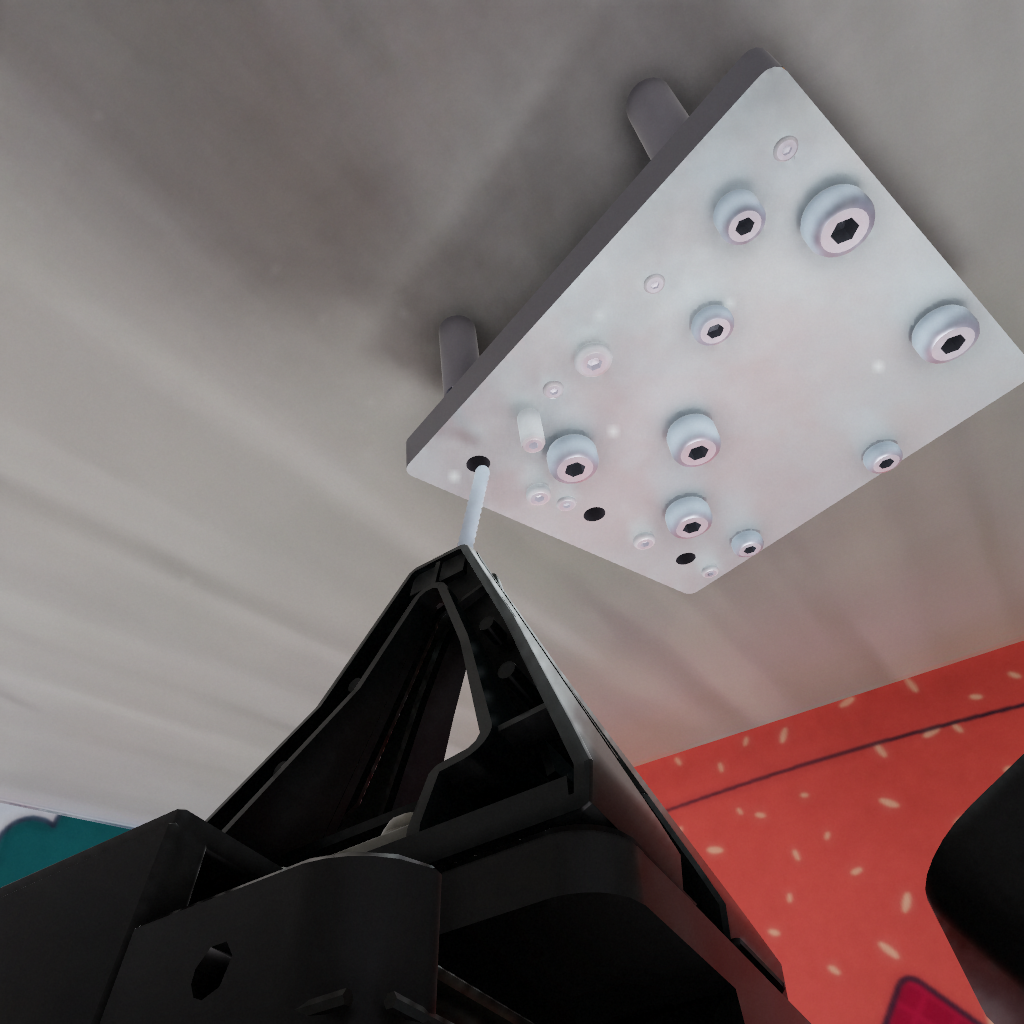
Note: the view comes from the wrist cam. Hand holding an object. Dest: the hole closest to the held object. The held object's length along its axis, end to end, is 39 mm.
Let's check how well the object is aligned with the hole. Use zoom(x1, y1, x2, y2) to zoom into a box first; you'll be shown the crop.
zoom(370, 370, 570, 570)
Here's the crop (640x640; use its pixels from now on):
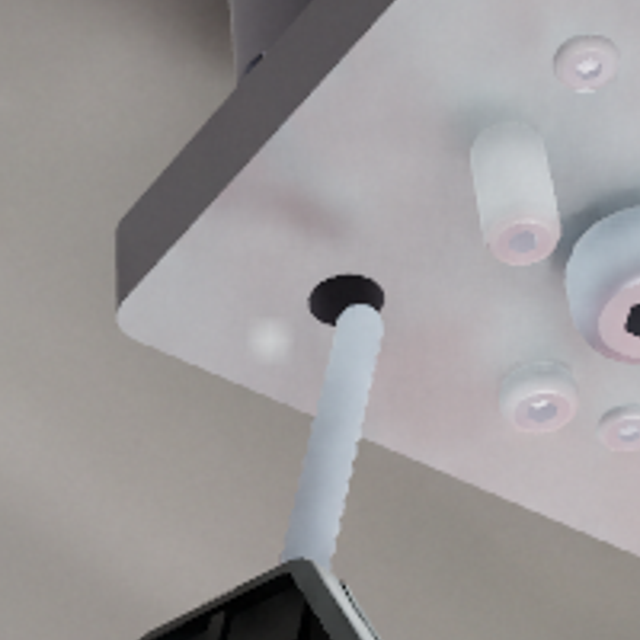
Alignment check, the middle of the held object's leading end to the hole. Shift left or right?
left
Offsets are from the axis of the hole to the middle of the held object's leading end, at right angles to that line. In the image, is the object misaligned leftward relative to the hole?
No
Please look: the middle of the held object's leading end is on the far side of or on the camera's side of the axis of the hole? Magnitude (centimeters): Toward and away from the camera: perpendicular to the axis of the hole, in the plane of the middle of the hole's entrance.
0.65 cm to the camera's side
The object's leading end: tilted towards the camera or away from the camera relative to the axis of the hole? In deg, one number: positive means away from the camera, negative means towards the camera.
+9
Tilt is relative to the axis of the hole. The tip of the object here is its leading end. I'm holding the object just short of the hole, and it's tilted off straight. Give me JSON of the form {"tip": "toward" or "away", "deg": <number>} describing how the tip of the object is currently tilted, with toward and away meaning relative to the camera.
{"tip": "away", "deg": 9}
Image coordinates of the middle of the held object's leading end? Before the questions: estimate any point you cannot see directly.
[361, 320]
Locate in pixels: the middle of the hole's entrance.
[346, 300]
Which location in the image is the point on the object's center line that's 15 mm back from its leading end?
[329, 456]
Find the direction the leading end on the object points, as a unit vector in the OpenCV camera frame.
[0.12, -0.67, 0.74]
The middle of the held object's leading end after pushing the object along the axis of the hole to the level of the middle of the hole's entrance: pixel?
[352, 240]
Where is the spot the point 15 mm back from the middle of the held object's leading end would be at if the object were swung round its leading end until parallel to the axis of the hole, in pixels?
[380, 477]
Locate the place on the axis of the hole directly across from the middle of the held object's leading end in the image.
[355, 379]
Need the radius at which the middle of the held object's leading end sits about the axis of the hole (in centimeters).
0.65
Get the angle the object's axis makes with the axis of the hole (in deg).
15
